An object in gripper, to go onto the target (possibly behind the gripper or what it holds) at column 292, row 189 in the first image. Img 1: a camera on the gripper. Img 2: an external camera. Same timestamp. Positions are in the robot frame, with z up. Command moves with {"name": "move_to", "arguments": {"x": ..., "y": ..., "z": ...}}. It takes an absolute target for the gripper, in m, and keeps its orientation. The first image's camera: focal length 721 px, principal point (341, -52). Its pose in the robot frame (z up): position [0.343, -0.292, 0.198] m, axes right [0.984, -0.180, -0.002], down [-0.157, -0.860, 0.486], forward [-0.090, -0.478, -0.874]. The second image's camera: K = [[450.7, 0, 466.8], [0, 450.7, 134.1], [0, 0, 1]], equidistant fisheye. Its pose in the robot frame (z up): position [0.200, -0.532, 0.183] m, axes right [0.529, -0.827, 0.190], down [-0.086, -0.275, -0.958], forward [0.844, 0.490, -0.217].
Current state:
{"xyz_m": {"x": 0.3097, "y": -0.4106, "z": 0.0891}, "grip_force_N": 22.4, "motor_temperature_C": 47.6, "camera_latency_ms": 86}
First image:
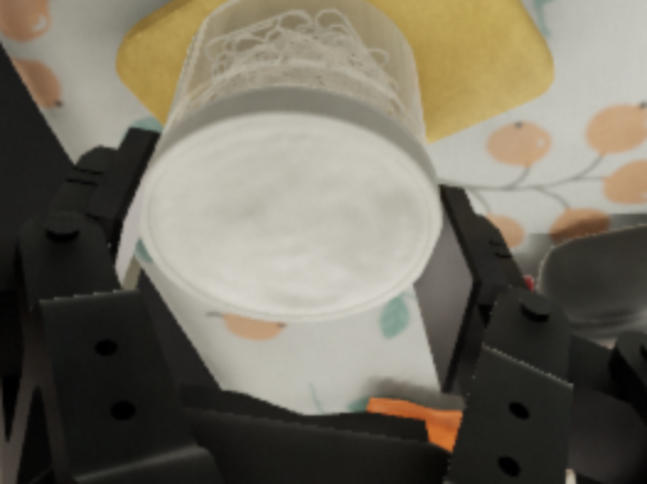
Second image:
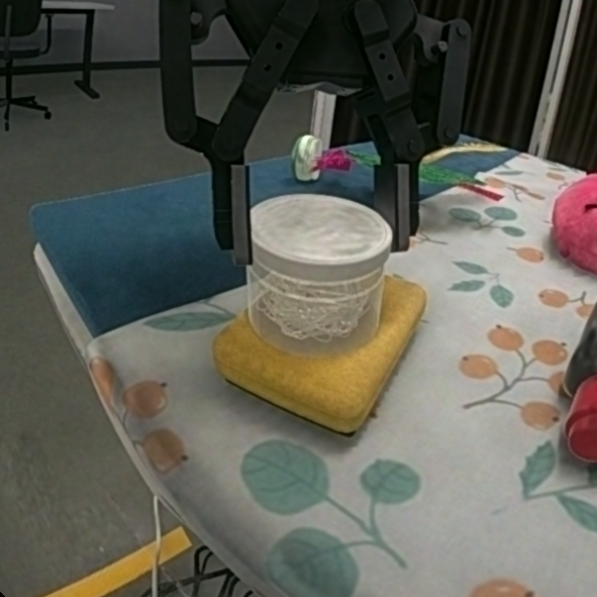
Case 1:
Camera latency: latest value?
86 ms
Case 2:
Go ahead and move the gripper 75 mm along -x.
{"name": "move_to", "arguments": {"x": 0.2347, "y": -0.4106, "z": 0.0891}}
